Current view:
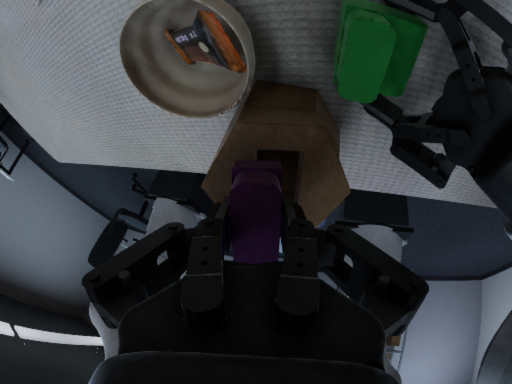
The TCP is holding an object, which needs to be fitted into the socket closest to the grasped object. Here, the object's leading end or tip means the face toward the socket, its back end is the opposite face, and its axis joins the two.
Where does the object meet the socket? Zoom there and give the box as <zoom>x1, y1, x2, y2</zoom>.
<zoom>170, 130, 320, 280</zoom>
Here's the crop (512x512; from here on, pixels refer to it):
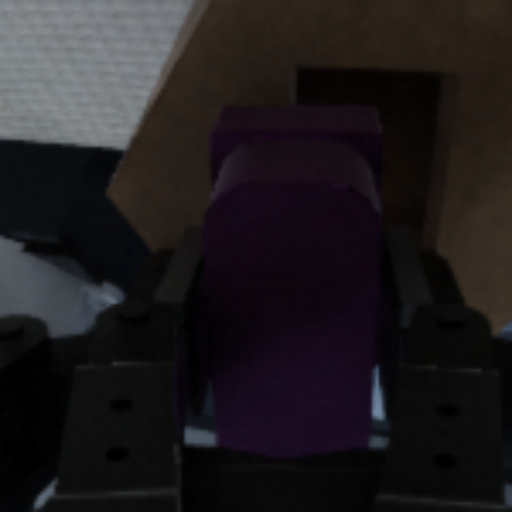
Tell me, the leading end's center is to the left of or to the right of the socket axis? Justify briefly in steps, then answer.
Leading end at (298, 247), socket at (366, 203)
Gap along the axis ≈ 17.3 mm
Pushed straight in, it lands at (301, 202)
Its miss has a component of 65.3 px left
Scale that way ≈ 4.34 px/mm
Offset = 65.3 / 4.34 = 15.0 mm
=> Left
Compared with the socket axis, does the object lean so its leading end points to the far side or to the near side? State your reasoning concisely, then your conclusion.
Leading end at (298, 247)
30 mm back along its center line: (294, 321)
If it were straight, that would be at (290, 347)
The difference has a component of 23.8 px to the near side
At about 4.01 px/mm, that's 23.8 / 4.01 = 5.9 mm
Its back end leans asin(5.9 / 30) = 11° that way, so its leading end points to the far side
=> Far side
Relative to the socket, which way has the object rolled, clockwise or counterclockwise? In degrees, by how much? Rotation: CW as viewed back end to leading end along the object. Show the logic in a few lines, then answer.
Across its leading end, its midline runs from (225, 246) to (371, 248)
Matched to the socket, that would run from (225, 245) to (370, 249)
So it's rolled about 1° counterclockwise
=> 1° counterclockwise
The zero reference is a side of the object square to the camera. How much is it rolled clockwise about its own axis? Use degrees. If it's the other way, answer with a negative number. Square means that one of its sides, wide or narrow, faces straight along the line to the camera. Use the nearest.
-3
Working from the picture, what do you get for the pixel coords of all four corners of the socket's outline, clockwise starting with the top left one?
(290, 66), (460, 73), (426, 314), (289, 309)
